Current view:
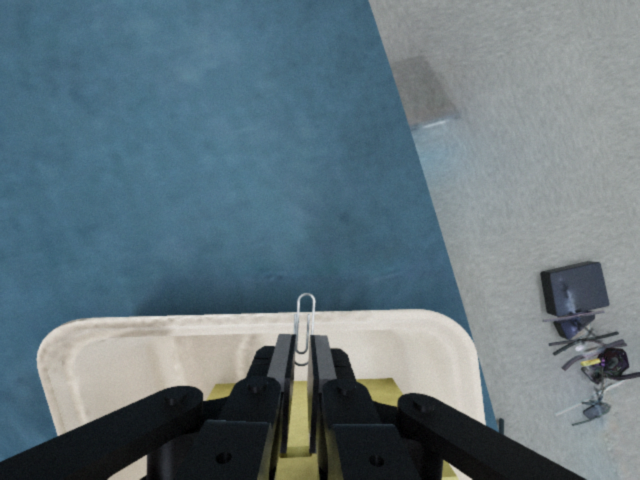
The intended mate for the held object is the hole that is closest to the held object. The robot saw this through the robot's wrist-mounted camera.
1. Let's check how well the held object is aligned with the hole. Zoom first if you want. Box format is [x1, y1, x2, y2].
[220, 260, 440, 480]
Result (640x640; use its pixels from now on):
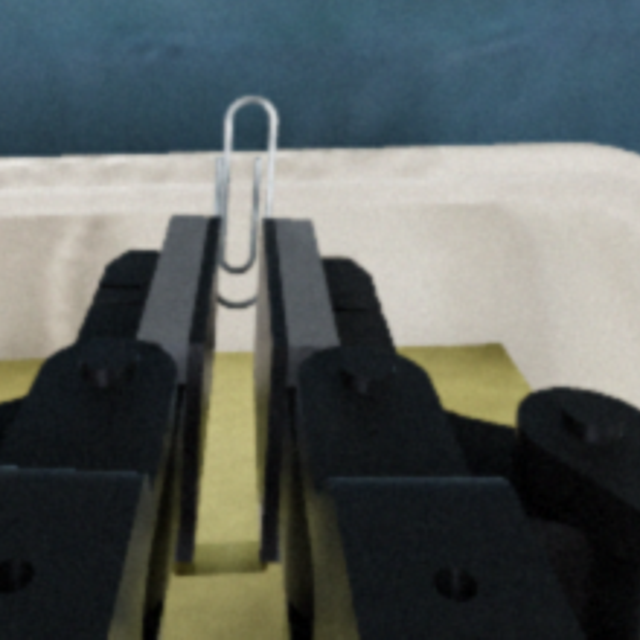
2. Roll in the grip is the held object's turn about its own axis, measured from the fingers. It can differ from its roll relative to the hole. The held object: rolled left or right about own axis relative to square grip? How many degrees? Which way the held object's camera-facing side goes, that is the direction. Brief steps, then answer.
Across its leading end, its midline runs from [214, 309] to [259, 308]
Square in the fingers, that would run from [214, 307] to [259, 309]
So it's rolled about 6° right
So: 6° right
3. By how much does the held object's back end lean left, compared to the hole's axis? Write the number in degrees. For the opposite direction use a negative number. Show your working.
Leading end at [237, 308]
30 mm back along its center line: [250, 96]
If it were straight, that would be at [235, 89]
The difference has a component of 13.8 px right
At about 7.46 px/mm, that's 13.8 / 7.46 = 1.8 mm
Its back end leans asin(1.8 / 30) = 3° that way, so its leading end points left
So: -3
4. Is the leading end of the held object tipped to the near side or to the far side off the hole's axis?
Far side
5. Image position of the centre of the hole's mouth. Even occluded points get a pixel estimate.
[219, 558]
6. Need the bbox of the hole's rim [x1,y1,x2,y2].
[168, 540, 270, 577]
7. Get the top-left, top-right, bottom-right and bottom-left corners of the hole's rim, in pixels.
[172, 545], [268, 540], [270, 571], [168, 577]
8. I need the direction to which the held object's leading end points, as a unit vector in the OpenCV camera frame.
[-0.06, 0.99, 0.13]
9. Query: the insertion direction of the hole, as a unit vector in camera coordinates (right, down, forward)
[0.01, 1.00, 0.01]
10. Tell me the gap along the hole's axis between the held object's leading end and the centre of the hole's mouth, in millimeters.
34.5
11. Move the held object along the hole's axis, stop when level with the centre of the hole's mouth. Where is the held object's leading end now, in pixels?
[238, 559]
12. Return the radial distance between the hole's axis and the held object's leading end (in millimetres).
2.6
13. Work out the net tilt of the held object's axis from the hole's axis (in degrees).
8
